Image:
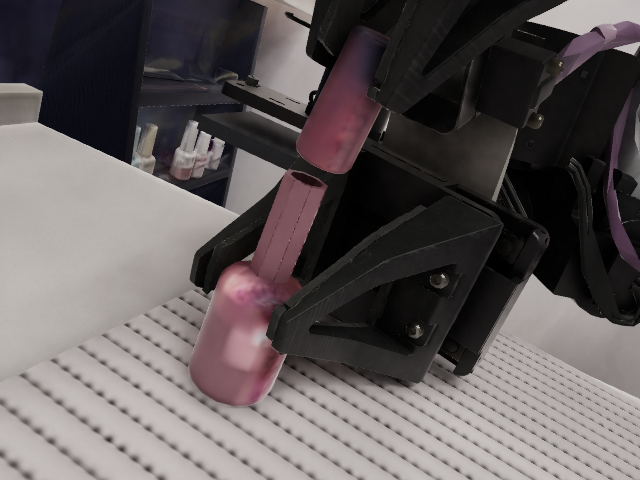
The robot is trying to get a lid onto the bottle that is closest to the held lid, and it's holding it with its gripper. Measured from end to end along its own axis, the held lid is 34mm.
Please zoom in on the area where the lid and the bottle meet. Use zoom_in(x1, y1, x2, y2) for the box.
zoom_in(230, 30, 450, 250)
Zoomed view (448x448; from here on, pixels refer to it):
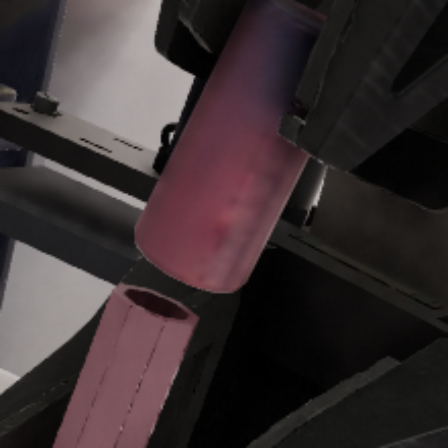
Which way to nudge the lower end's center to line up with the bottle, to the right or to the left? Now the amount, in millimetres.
1.8 mm left
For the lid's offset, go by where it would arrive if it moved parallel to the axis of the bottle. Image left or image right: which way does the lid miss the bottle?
Image right
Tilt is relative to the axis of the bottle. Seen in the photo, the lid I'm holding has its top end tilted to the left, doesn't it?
No
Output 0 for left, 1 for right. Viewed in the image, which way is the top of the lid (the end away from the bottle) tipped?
1
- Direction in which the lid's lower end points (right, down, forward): [-0.42, 0.77, 0.49]
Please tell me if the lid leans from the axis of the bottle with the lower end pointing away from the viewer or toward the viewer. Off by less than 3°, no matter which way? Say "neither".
Away
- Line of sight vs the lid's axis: 68.6°
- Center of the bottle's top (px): (156, 303)
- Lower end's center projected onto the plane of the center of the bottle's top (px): (170, 305)
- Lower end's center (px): (187, 261)
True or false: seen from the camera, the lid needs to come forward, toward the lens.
True
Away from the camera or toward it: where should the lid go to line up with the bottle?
Toward it
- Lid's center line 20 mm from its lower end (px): (256, 123)
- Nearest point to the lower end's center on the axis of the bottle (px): (173, 259)
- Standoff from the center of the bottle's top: 6.3 mm
